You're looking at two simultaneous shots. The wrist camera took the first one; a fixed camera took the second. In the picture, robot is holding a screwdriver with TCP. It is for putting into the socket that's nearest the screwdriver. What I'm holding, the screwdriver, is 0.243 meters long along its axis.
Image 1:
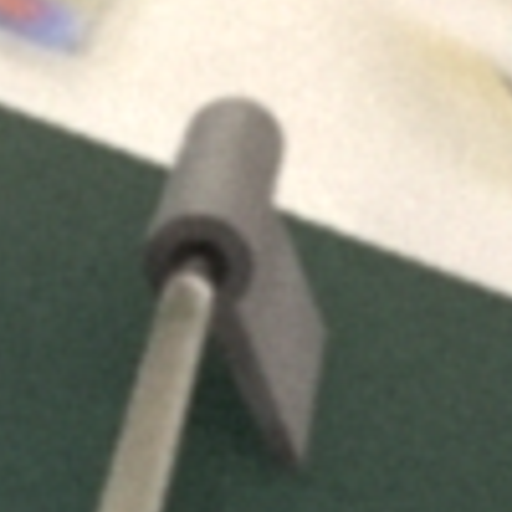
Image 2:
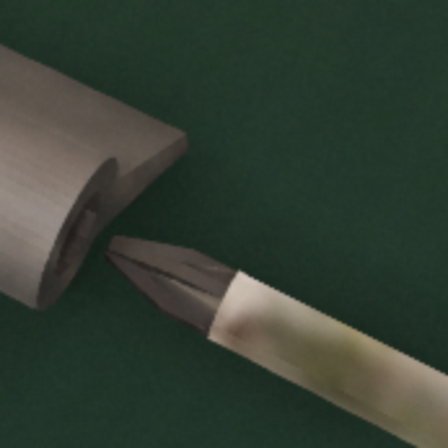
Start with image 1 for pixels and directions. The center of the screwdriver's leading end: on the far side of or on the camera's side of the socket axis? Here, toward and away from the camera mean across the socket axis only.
camera's side
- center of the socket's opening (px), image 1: (198, 265)
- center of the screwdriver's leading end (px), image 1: (197, 263)
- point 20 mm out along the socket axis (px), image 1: (178, 331)
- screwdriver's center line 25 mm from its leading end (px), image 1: (175, 352)
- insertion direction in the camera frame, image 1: [0.20, -0.48, 0.86]
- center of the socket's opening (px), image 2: (78, 233)
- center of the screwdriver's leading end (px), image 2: (109, 247)
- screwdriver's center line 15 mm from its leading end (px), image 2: (284, 333)
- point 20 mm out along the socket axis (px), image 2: (305, 351)
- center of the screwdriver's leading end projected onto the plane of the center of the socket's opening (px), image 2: (75, 229)
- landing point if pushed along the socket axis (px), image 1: (199, 253)
